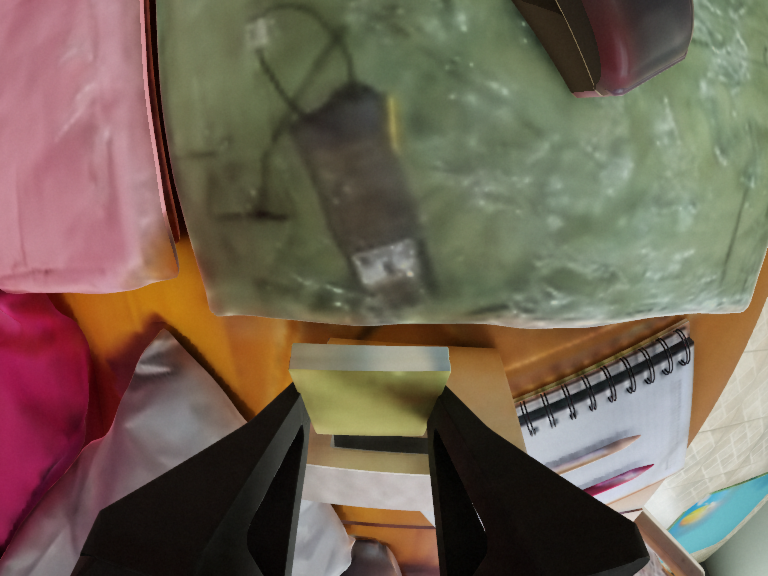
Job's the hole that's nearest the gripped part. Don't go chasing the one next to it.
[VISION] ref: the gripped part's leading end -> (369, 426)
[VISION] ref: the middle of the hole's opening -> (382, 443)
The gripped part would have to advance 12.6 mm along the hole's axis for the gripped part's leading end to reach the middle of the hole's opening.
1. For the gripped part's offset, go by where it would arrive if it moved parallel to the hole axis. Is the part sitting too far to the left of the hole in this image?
Yes

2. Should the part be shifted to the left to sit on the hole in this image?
No

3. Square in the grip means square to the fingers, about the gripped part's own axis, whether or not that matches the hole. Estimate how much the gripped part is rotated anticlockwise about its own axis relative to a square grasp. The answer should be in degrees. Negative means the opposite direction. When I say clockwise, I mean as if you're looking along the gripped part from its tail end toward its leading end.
0

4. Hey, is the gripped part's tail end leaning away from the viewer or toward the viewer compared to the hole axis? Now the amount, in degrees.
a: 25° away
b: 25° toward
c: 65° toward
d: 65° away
b

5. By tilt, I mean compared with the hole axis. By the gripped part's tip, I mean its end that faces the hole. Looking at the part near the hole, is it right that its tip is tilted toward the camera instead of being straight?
No

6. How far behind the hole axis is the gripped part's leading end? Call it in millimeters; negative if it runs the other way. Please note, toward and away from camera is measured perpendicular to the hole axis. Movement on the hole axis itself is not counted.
-2.8

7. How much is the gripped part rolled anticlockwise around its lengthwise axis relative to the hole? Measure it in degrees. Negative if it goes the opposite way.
5

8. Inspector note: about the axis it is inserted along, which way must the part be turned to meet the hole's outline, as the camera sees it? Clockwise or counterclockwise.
clockwise

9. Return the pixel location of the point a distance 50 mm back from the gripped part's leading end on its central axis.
(370, 360)

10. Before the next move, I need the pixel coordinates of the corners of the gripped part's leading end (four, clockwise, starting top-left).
(317, 414), (422, 416), (423, 436), (316, 434)

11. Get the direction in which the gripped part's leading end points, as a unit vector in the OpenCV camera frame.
[-0.03, 0.62, 0.78]

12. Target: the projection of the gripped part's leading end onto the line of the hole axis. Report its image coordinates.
(383, 421)

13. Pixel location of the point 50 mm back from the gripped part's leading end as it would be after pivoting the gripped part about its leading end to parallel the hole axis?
(373, 301)

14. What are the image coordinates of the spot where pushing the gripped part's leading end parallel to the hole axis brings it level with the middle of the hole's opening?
(369, 448)
